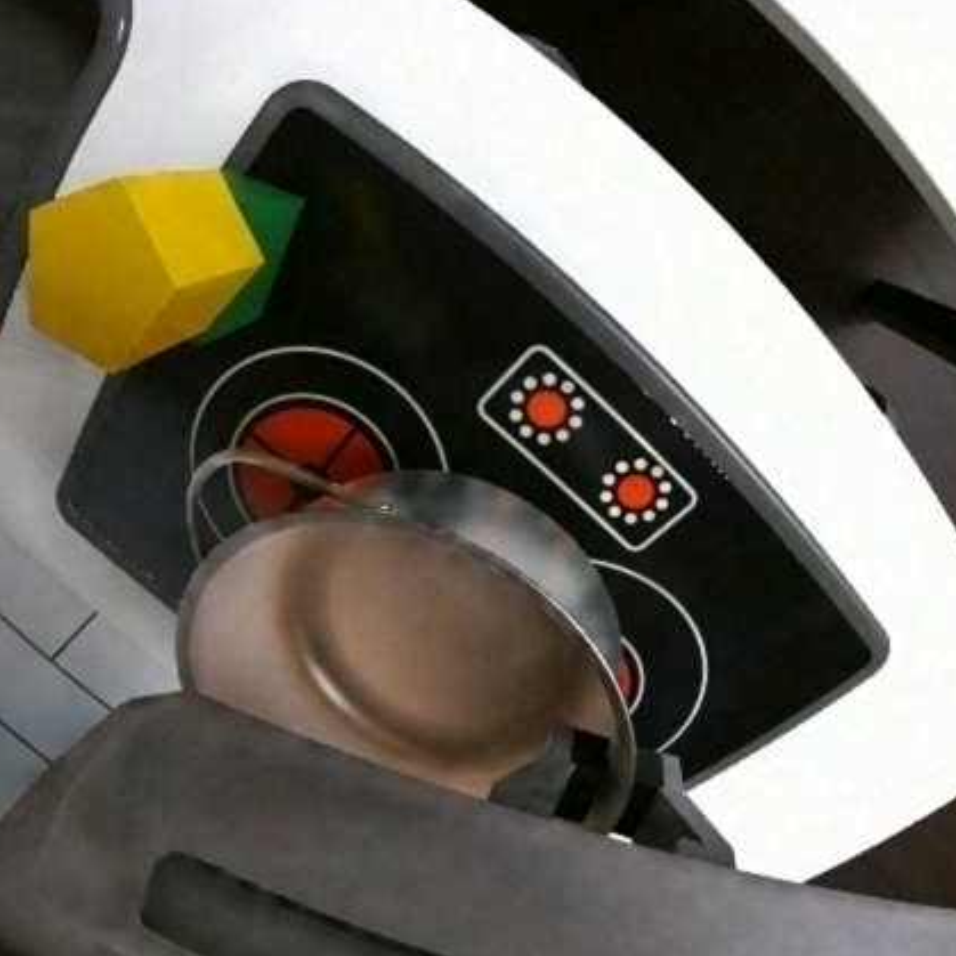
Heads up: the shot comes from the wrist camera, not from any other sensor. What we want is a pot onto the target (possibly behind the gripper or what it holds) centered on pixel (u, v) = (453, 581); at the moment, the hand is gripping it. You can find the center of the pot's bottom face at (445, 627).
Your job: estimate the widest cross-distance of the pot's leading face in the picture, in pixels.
303
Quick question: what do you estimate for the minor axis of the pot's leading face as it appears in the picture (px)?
243
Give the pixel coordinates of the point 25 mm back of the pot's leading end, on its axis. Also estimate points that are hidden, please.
(418, 676)
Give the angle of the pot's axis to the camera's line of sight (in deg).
37
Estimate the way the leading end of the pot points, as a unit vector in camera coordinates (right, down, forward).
[0.31, -0.45, 0.84]
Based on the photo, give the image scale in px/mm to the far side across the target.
2.5
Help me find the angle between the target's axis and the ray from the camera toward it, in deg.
34
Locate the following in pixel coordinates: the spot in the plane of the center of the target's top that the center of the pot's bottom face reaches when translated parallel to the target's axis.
(458, 584)
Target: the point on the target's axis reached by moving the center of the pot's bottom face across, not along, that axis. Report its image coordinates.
(440, 624)
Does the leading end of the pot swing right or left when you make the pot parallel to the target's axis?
Left
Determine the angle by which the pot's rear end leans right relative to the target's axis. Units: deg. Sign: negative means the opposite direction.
-8
